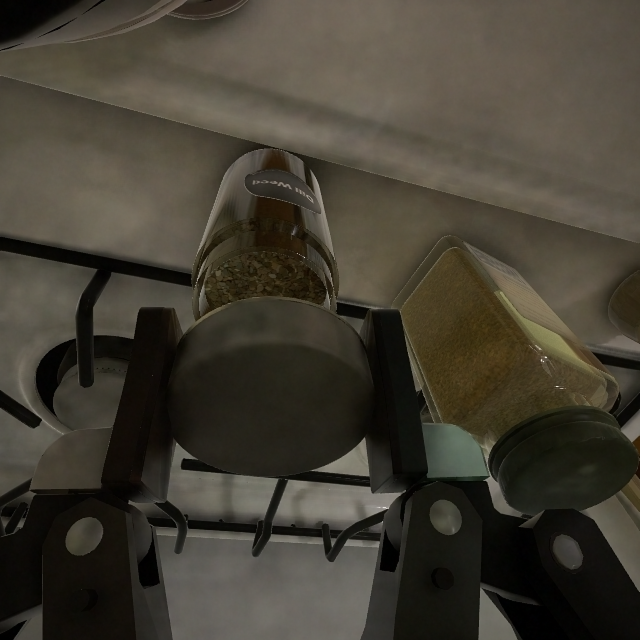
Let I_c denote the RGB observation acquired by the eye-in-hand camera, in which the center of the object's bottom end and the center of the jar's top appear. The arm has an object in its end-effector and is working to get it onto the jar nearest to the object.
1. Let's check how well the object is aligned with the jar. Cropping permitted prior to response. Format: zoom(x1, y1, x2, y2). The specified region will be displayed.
zoom(50, 200, 370, 520)
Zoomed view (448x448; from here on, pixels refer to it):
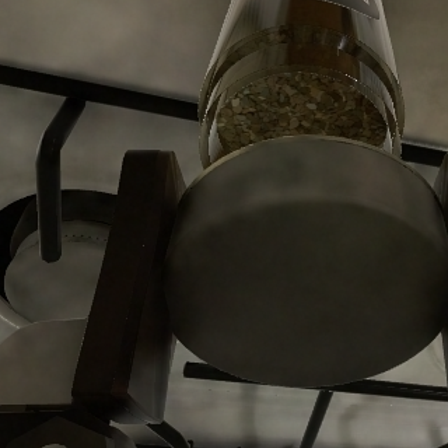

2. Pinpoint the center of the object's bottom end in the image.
[312, 243]

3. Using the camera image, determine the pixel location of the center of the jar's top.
[301, 155]

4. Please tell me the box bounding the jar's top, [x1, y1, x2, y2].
[199, 64, 402, 230]

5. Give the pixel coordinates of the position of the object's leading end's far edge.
[308, 326]

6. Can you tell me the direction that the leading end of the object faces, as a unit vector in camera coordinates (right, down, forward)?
[-0.08, -0.62, 0.78]

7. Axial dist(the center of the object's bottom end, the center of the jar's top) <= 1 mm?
No

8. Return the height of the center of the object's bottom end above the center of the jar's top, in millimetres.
22.2

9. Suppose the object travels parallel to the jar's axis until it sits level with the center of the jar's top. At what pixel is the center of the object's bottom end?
[313, 165]

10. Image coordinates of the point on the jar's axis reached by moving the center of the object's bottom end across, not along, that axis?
[298, 232]

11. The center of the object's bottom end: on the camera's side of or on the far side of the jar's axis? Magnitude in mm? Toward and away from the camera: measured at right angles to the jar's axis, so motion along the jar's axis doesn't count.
2.3 mm to the far side

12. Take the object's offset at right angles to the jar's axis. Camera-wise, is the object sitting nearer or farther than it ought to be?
farther

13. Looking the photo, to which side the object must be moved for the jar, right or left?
Left

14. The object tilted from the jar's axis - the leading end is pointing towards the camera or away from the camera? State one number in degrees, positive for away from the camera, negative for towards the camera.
-3

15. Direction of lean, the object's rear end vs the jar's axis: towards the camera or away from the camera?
Away

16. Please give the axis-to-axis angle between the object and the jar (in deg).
3

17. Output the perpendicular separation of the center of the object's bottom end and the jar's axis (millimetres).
3.4
